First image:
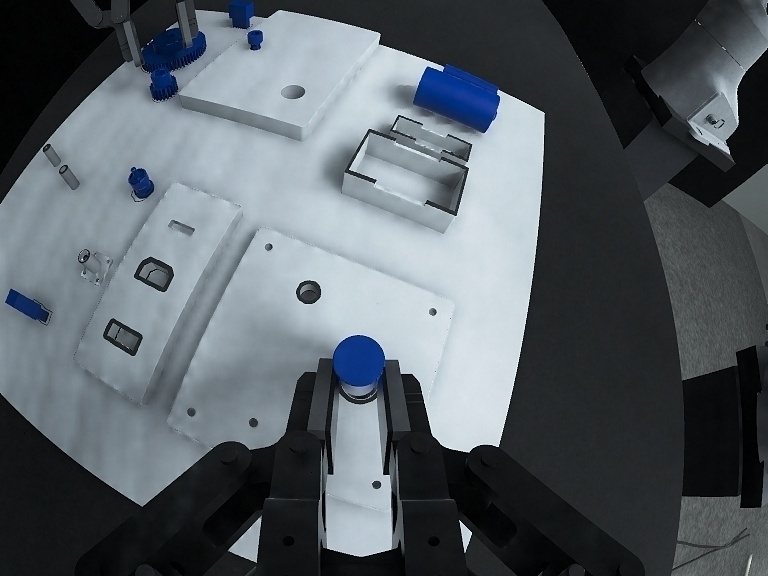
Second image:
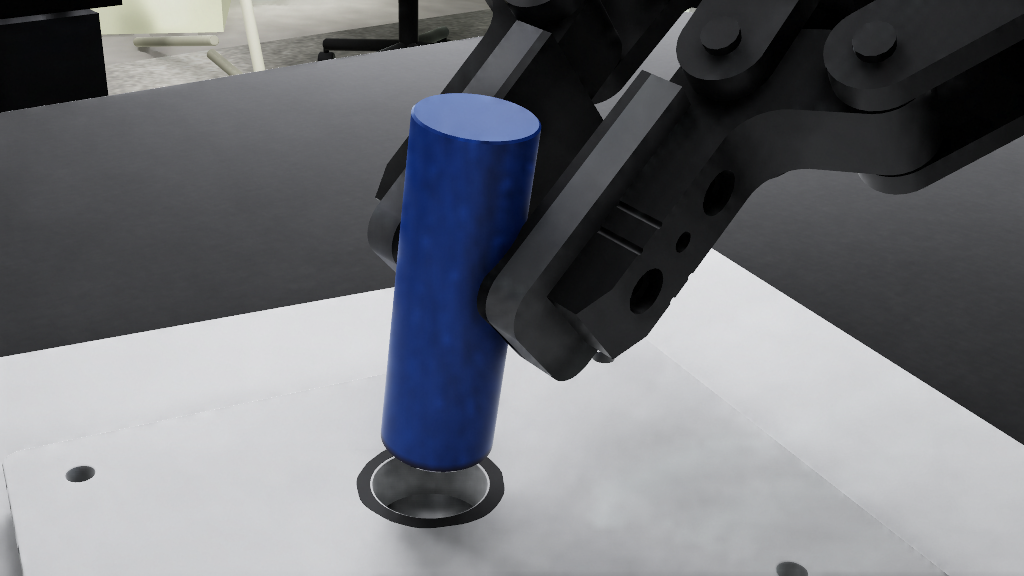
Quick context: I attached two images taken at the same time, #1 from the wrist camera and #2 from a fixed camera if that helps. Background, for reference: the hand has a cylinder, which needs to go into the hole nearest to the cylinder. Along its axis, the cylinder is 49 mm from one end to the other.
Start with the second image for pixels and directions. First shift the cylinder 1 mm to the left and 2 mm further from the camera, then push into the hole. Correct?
No. Swing the cylinder's rear end 5° to the left and 4° further from the camera, pivoting on its leading end. Then make that move, and guide it straight in.
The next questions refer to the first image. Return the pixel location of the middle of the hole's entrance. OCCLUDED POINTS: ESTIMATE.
(360, 381)
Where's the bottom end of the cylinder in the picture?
(358, 377)
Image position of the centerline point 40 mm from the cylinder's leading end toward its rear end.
(358, 364)
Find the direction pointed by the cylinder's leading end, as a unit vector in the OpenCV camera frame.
[-0.07, 0.35, 0.93]
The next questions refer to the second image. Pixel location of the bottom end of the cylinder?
(436, 439)
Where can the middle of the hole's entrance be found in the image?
(430, 482)
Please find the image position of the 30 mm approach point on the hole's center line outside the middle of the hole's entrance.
(431, 298)
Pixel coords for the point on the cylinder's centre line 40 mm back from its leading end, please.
(468, 183)
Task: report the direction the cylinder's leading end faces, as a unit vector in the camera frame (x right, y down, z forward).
[-0.13, 0.87, 0.48]
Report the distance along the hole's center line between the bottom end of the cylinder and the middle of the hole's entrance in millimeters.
9 mm
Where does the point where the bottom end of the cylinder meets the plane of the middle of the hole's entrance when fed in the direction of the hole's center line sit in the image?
(436, 488)
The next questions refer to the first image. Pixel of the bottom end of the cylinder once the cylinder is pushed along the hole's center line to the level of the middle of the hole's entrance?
(356, 380)
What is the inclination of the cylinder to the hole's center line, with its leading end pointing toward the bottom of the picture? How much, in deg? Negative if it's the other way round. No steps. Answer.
-1
